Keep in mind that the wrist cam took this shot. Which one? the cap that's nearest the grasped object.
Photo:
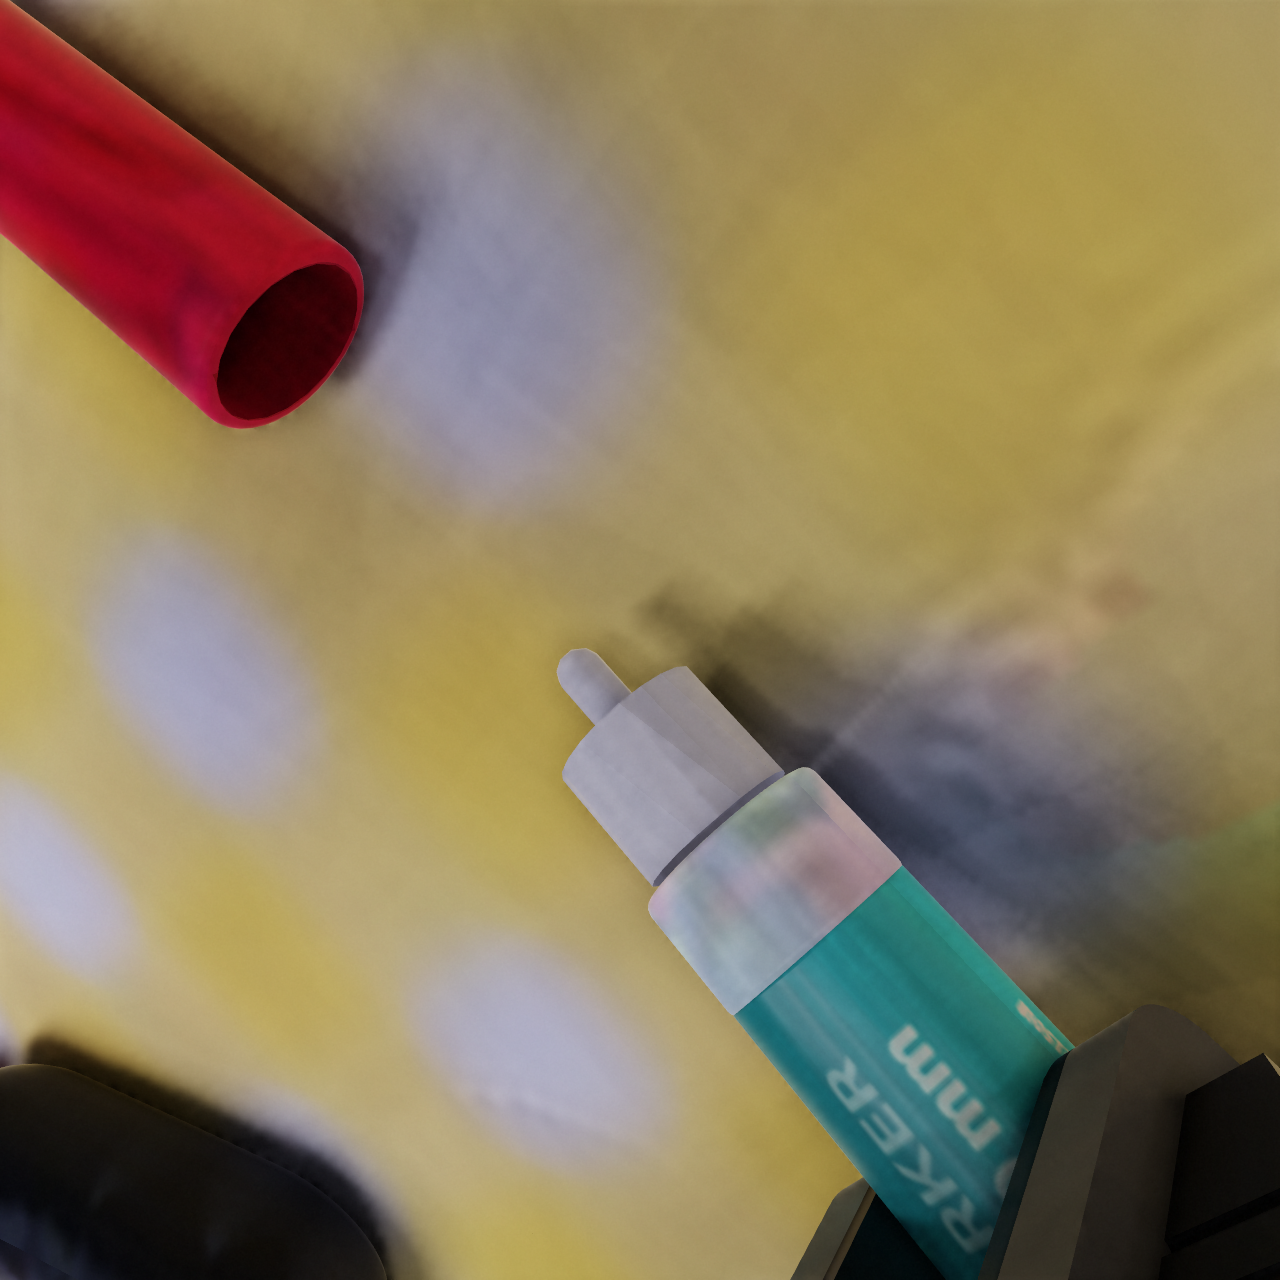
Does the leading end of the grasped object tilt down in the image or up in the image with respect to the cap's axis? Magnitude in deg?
9 degrees up
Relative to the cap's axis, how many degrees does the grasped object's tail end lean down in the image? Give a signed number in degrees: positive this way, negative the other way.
9
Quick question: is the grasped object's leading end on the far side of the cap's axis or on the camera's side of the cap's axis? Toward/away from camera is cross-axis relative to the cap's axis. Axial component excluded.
far side
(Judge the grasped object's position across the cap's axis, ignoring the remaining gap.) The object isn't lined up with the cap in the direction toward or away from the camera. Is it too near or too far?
Too far
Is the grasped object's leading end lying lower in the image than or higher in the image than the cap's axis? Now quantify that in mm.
5 mm lower
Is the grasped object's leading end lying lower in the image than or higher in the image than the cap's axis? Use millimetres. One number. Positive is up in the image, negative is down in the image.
-5
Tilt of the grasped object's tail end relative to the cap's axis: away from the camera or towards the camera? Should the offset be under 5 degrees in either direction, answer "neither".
towards
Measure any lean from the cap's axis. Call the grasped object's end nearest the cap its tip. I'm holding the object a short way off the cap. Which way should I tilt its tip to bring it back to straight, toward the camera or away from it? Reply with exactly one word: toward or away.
toward
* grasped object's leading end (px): [566, 655]
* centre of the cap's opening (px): [289, 343]
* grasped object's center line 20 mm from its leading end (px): [744, 856]
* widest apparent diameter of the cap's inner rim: 181 px
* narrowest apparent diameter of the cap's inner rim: 100 px
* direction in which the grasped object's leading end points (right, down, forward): [-0.65, -0.70, 0.30]
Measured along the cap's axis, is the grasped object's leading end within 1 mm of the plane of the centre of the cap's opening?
no
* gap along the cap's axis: 31 mm
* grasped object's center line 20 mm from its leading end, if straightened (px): [774, 824]
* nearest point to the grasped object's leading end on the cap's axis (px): [603, 595]
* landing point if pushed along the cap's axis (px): [268, 413]
